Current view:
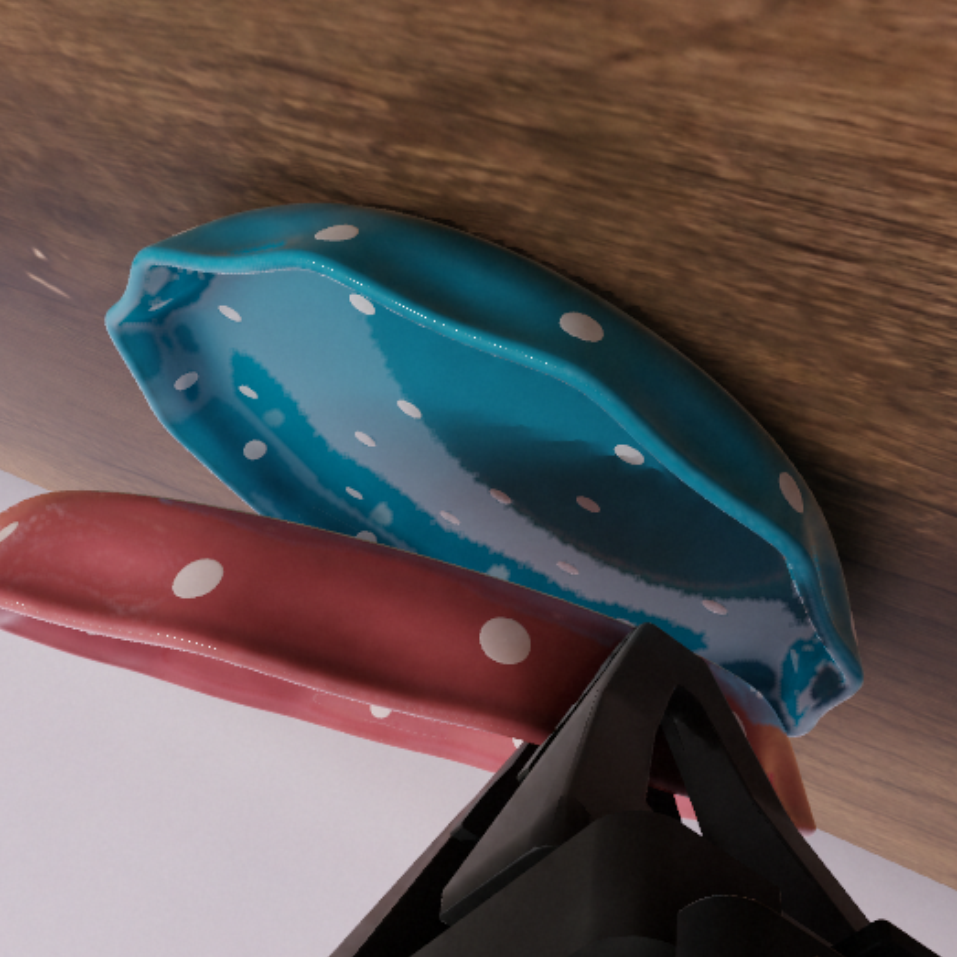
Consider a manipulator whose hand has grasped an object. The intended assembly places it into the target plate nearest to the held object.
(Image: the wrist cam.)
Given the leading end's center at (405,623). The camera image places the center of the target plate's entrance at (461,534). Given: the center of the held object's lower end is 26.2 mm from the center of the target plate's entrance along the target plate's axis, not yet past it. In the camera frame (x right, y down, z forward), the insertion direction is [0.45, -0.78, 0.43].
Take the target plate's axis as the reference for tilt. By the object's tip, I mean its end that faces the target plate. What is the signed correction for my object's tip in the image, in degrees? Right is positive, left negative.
14°
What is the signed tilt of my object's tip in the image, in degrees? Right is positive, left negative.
-14°
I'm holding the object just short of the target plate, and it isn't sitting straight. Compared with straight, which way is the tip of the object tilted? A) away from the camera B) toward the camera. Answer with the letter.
B
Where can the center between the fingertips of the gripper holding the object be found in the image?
(637,674)
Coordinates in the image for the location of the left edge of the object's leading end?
(35,518)
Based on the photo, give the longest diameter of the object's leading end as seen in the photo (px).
776 px
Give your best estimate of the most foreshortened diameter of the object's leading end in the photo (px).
110 px
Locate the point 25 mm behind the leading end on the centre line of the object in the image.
(373,729)
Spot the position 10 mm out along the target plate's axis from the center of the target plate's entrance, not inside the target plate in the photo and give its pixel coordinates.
(441,568)
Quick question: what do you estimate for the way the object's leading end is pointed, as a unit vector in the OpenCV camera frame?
[0.24, -0.91, 0.33]
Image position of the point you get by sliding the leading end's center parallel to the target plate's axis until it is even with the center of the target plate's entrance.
(459,531)
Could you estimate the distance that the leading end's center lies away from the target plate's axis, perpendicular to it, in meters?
0.0014 m
